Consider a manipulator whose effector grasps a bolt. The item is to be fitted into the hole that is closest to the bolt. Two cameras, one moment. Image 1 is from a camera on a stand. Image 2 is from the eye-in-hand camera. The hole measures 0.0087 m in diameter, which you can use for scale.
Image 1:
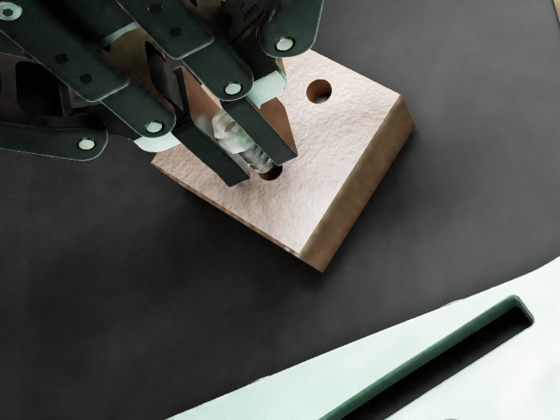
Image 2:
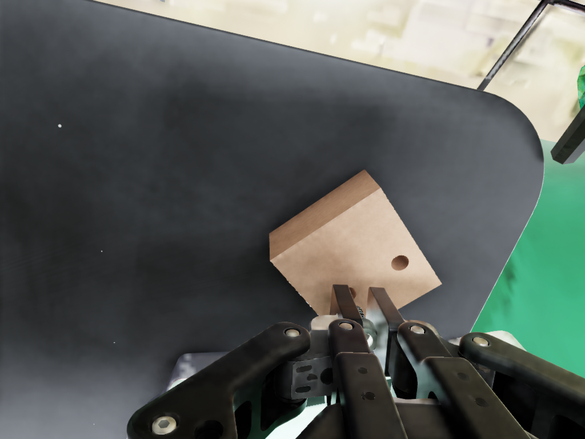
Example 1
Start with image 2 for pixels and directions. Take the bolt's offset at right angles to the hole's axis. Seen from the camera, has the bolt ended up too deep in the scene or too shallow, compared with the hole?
Too deep

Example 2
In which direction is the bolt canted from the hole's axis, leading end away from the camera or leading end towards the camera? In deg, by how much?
14° away

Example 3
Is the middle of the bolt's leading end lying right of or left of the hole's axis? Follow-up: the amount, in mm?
0.0 mm
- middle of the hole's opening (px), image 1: (269, 167)
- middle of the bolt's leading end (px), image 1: (264, 162)
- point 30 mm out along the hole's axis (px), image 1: (238, 136)
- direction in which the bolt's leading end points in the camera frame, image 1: [0.43, 0.42, 0.80]
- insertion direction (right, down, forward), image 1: [0.30, 0.26, 0.92]
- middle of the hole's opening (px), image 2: (347, 294)
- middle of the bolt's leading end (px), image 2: (354, 312)
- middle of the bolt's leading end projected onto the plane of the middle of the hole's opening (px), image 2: (349, 298)
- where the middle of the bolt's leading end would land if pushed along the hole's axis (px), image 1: (274, 173)
